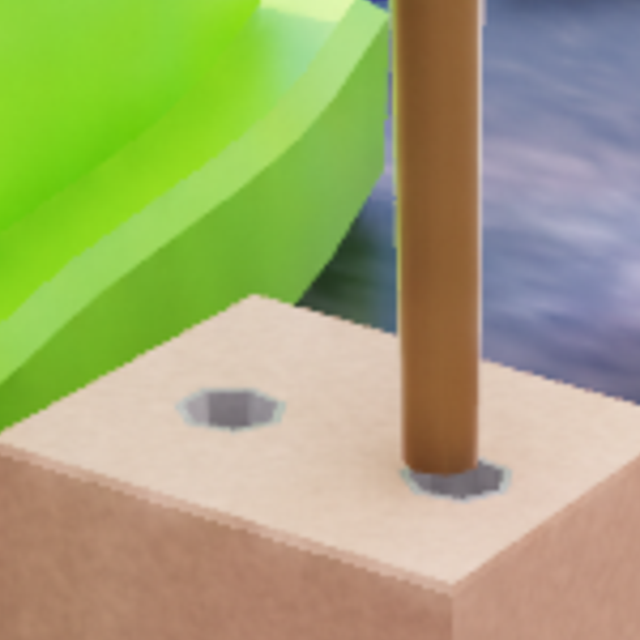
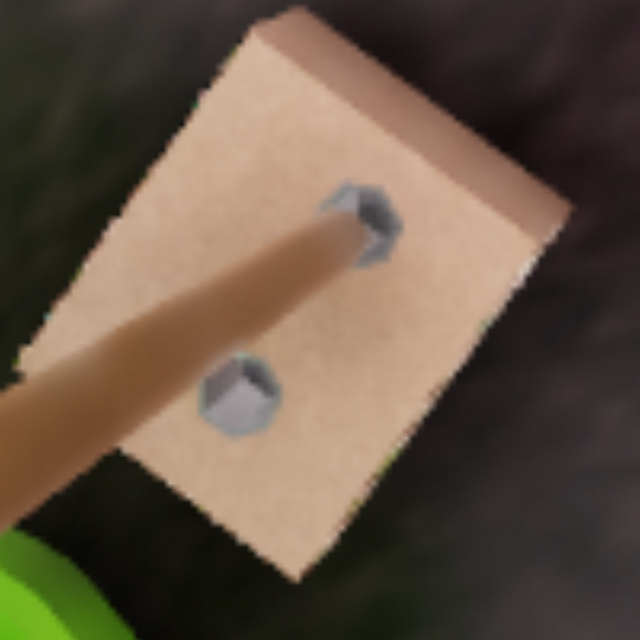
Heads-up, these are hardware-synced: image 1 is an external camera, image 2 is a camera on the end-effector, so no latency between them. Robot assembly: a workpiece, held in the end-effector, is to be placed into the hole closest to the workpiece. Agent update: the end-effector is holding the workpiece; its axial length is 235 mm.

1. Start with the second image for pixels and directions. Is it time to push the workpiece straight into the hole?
Not yet. Swing the workpiece's rear end 4° right, pivoting on its leading end. Move the workpiece 1.3 mm right and 0.8 mm up in the image. Then guide it straight in.
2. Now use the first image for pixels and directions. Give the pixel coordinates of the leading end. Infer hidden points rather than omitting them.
(441, 461)
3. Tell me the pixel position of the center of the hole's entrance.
(456, 477)
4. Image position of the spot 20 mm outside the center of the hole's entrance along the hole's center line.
(464, 144)
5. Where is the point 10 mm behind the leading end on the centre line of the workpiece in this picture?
(440, 295)
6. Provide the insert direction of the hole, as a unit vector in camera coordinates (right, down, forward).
[-0.08, 0.85, 0.51]
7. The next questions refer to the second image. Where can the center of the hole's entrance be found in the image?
(358, 226)
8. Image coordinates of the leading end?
(339, 237)
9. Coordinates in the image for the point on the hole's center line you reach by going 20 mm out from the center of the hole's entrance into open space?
(315, 259)
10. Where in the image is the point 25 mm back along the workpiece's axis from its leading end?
(261, 288)
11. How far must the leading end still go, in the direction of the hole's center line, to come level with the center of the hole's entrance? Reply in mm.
0.4 mm
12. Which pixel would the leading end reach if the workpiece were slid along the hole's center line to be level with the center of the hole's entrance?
(340, 236)
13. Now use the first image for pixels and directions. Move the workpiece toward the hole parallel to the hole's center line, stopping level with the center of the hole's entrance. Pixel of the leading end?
(441, 467)
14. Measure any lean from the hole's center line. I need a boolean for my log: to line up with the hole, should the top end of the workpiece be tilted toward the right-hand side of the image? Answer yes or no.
yes
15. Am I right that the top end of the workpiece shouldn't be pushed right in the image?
No
